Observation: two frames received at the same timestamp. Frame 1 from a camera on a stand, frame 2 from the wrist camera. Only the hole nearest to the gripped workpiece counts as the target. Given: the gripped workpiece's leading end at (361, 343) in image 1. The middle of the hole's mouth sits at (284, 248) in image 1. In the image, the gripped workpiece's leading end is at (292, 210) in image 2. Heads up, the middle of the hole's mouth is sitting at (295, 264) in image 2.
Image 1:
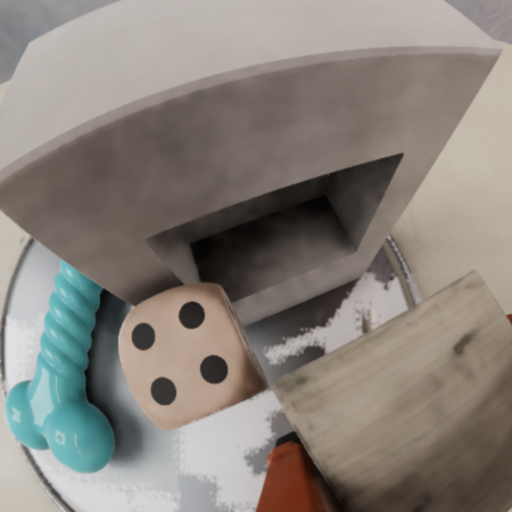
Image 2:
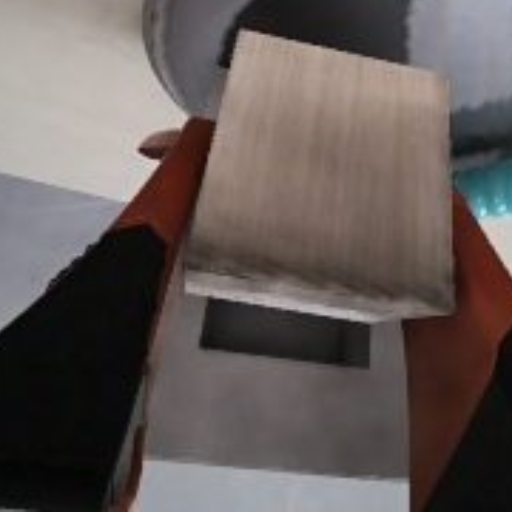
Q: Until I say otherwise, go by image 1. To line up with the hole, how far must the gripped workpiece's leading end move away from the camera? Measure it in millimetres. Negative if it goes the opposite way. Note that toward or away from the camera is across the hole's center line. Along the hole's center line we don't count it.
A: -10
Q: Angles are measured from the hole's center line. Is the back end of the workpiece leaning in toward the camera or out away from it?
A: toward
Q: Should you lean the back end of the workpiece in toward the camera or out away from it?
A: away
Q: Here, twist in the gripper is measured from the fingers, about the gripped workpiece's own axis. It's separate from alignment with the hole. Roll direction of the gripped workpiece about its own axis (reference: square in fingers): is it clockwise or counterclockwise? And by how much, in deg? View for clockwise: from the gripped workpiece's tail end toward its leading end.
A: 1 degree clockwise
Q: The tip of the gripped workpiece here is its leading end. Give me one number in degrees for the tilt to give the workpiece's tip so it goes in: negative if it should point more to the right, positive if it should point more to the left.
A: -3°
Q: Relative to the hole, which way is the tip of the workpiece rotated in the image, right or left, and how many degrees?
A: Left, 3 degrees
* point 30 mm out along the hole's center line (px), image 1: (338, 363)
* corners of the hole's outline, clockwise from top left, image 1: (143, 239), (405, 152), (355, 252), (211, 311)
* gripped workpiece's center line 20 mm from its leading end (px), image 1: (401, 410)
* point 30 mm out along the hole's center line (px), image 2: (321, 244)
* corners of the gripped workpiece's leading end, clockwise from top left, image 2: (225, 114), (379, 145), (370, 323), (183, 292)
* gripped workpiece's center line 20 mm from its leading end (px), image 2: (307, 192)
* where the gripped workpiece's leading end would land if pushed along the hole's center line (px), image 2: (272, 233)
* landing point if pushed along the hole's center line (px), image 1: (313, 249)
